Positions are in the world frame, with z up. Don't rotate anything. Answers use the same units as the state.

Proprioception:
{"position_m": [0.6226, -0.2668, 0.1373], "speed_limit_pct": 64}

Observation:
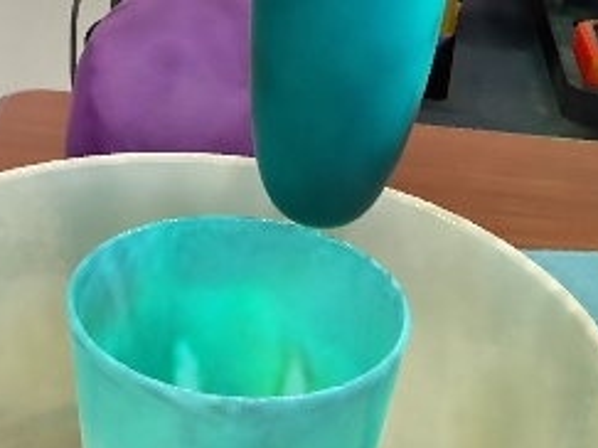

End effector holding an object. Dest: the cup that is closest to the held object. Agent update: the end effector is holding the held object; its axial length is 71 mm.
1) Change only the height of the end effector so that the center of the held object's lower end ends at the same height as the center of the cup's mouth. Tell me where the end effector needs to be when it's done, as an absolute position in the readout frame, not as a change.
[0.6226, -0.2668, 0.1243]
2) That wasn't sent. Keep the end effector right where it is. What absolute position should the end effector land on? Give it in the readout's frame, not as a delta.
[0.6226, -0.2668, 0.1373]
